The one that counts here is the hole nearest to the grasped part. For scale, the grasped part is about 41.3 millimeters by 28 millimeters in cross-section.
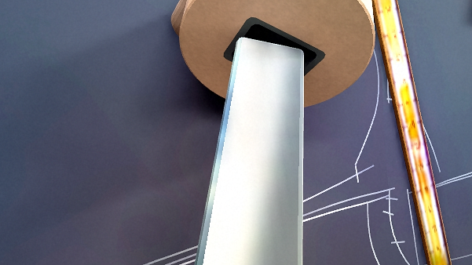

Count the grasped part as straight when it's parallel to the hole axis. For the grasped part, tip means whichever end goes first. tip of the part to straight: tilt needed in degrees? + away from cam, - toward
-8°
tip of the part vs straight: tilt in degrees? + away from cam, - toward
+8°
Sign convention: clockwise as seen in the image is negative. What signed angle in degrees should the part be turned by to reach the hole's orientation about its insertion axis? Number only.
-19
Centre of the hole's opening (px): (273, 55)
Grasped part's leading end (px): (266, 59)
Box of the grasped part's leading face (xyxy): [232, 35, 303, 80]
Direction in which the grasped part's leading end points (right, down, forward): [0.12, -0.81, 0.57]
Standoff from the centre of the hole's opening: 5.4 mm
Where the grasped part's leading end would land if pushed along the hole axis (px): (267, 52)
